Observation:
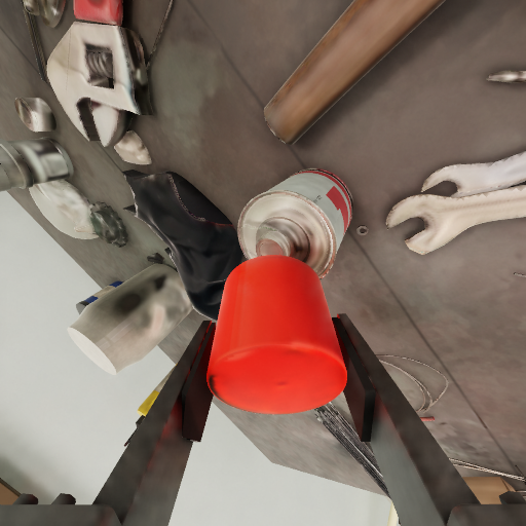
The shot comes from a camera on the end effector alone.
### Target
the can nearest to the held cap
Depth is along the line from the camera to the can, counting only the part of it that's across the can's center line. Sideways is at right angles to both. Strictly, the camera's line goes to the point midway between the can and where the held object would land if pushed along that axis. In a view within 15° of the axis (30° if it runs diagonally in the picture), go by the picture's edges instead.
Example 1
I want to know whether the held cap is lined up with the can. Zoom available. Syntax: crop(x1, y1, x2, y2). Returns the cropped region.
crop(110, 230, 380, 500)
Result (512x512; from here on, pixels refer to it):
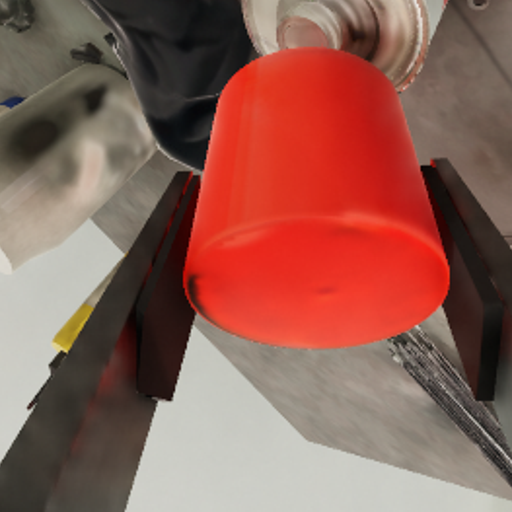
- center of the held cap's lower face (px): (308, 123)
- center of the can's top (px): (302, 43)
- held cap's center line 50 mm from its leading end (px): (315, 290)
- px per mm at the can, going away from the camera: 2.3
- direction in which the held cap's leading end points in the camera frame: [0.01, -0.58, 0.81]
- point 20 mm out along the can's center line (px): (274, 73)
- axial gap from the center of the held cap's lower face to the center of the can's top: 23.4 mm
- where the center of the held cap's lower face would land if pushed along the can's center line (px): (336, 82)
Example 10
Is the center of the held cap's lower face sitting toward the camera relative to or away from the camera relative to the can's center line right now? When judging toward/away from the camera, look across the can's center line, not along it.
away
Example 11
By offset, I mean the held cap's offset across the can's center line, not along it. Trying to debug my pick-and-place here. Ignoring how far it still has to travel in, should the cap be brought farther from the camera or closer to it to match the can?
Closer
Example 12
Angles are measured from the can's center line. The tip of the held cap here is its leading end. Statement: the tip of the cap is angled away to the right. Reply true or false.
false
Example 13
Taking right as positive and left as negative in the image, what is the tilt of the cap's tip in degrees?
-23.3°
